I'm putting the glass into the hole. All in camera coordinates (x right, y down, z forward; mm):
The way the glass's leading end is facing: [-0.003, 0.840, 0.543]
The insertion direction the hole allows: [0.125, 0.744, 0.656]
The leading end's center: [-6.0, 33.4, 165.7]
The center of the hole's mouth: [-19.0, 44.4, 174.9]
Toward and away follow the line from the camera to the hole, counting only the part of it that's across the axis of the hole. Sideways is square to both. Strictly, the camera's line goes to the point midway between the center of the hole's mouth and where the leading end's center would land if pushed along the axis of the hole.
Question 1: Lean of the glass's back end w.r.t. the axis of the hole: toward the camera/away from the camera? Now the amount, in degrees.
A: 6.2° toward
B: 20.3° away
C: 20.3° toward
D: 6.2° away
D
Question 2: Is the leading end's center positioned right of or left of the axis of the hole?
right
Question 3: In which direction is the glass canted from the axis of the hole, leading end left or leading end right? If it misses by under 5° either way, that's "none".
left
